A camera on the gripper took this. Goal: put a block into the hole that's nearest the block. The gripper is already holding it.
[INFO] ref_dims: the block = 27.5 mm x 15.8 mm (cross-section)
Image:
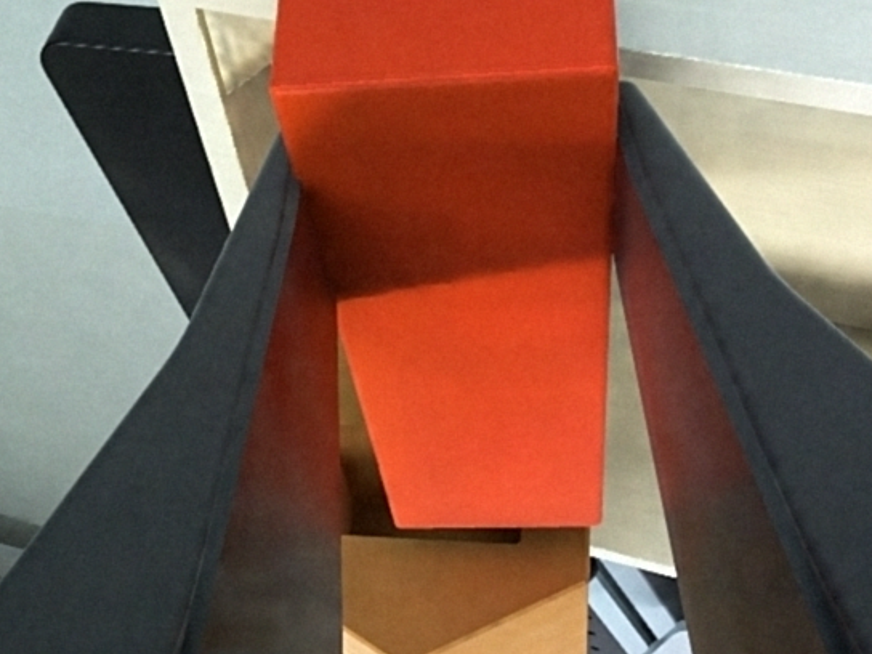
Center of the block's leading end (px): [497, 474]
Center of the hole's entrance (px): [420, 482]
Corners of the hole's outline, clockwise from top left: [327, 424], [527, 431], [520, 544], [312, 533]
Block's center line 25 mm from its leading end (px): [486, 388]
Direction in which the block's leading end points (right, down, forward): [0.15, 0.48, 0.86]
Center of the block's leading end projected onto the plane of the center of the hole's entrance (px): [499, 493]
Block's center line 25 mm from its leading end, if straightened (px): [487, 384]
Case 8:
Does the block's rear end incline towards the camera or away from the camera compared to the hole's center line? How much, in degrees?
1 degree towards
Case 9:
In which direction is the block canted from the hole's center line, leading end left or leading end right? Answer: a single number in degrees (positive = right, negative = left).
0
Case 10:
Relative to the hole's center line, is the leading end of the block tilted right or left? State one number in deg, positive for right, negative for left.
0
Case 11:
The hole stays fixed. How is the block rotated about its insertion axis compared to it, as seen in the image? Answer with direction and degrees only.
counterclockwise 4 degrees
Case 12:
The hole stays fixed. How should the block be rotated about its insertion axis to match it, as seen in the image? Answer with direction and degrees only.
clockwise 4 degrees
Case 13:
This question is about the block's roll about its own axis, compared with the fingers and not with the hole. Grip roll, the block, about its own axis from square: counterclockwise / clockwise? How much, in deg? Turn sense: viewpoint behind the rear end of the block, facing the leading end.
5 degrees clockwise
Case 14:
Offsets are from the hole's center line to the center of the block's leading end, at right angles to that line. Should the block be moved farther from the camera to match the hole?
Yes
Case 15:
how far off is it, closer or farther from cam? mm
closer, 3.7 mm
